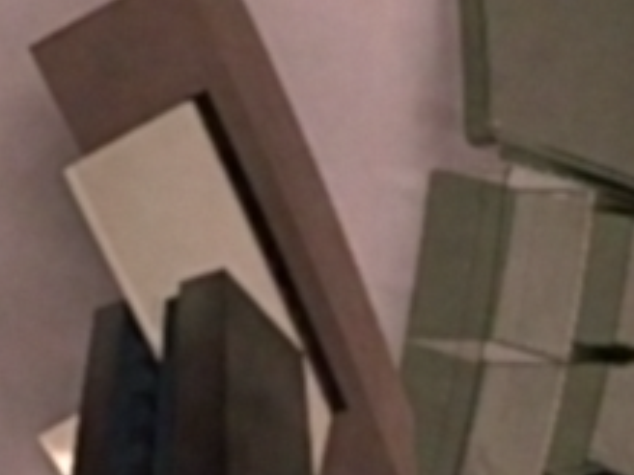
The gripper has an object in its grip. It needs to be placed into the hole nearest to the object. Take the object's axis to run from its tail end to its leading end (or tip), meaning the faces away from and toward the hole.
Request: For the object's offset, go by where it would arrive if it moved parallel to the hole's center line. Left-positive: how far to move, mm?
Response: -2 mm
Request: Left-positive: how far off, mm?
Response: 2 mm
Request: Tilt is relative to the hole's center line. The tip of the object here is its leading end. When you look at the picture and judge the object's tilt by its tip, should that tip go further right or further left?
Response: The tip should go further left.
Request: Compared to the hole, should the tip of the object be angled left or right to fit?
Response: Left.
